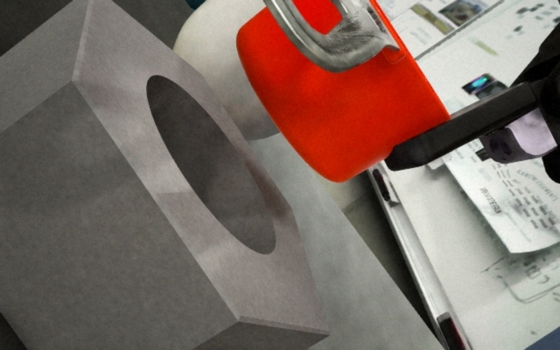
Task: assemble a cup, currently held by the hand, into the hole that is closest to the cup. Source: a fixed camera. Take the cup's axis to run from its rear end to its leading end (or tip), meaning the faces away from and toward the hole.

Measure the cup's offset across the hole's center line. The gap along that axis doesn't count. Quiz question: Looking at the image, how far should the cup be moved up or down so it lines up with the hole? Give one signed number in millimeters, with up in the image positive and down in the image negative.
-1 mm

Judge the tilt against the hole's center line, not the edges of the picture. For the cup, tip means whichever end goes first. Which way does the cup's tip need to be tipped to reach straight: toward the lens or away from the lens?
Toward the lens, by 4°.

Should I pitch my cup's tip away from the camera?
No.

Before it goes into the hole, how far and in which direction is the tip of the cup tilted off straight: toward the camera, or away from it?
4° away from the camera

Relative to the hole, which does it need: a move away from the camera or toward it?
toward

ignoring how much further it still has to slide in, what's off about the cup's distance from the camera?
it's too far
